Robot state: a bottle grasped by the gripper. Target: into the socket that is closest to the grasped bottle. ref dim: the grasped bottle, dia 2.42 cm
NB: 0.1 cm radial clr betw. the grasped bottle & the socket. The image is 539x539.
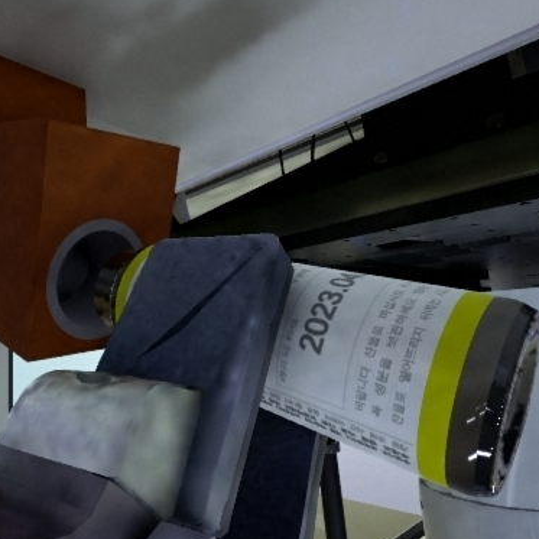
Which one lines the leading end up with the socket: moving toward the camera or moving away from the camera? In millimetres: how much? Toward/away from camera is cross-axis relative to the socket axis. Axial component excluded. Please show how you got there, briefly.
Leading end at (125, 289), socket at (100, 280)
Gap along the axis ≈ 14.7 mm
Pushed straight in, it lands at (89, 276)
Its miss has a component of 12.2 px toward the camera
Scale that way ≈ 3.08 px/mm
Offset = 12.2 / 3.08 = 4.0 mm
So: away, 4.0 mm
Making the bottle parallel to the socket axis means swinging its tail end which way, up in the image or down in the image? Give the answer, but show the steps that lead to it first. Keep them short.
Leading end at (125, 289)
50 mm back along its center line: (345, 353)
If it were straight, that would be at (340, 368)
The difference has a component of 16.2 px up in the image
At about 6.78 px/mm, that's 16.2 / 6.78 = 2.4 mm
Its tail end leans asin(2.4 / 50) = 3° that way, so its leading end points down in the image
So: down
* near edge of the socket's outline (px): (60, 265)
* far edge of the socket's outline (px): (135, 293)
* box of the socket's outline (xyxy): [57, 230, 139, 329]
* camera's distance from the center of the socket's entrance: 11.8 cm
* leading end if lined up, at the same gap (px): (137, 294)
